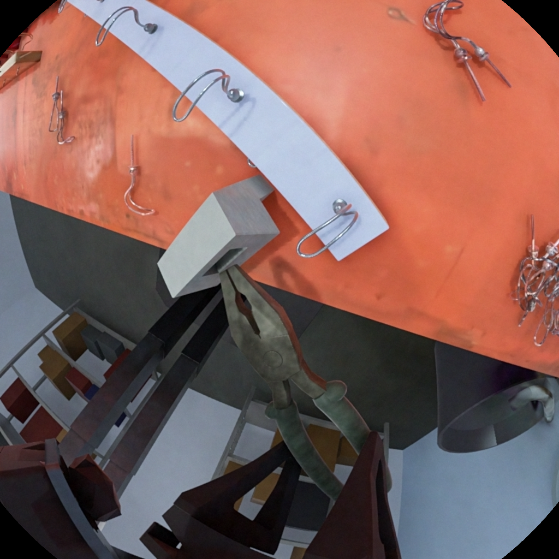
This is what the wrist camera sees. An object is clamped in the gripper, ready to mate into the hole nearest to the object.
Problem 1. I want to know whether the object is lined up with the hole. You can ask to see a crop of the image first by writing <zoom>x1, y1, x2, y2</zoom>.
<zoom>160, 210, 340, 390</zoom>
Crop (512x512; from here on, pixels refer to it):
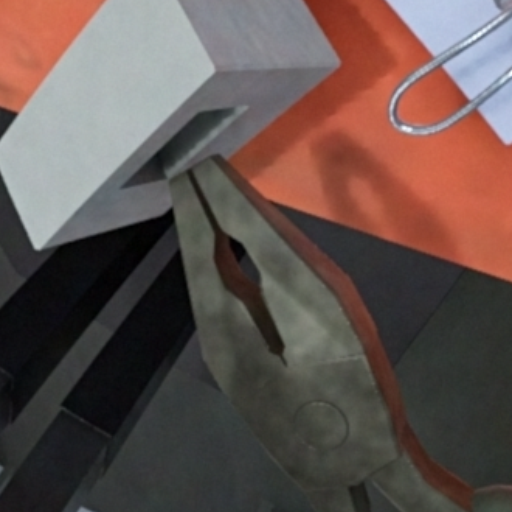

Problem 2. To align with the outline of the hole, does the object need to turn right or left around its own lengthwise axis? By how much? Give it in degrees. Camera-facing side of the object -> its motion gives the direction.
left, 17 deg

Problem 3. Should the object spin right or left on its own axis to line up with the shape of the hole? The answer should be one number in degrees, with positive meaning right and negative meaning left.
-17

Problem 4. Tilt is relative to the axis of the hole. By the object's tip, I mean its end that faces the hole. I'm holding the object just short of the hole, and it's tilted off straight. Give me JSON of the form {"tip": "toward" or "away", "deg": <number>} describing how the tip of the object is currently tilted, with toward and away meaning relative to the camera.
{"tip": "toward", "deg": 10}

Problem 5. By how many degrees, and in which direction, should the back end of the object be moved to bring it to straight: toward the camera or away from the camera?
10°, toward the camera

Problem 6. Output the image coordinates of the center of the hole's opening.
(182, 148)

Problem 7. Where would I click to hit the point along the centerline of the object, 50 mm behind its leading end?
(345, 441)

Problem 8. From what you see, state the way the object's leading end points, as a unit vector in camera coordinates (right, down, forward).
[-0.47, -0.88, -0.05]

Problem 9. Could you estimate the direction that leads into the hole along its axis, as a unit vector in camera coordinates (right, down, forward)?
[-0.50, -0.86, 0.12]

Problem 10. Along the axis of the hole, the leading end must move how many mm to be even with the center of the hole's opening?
3 mm

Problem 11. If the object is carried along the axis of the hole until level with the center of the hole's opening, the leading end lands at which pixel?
(183, 147)

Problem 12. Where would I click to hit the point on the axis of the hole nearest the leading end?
(191, 167)
